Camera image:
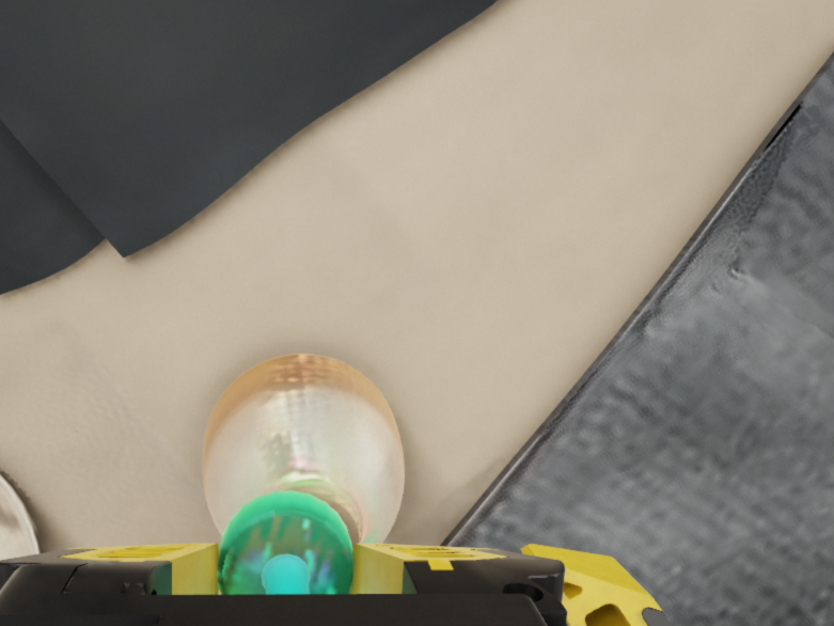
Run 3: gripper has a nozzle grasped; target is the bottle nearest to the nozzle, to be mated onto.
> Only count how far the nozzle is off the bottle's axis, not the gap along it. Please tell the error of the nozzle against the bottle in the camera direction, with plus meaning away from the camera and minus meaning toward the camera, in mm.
-3 mm

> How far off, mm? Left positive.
7 mm

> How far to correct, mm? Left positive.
-7 mm
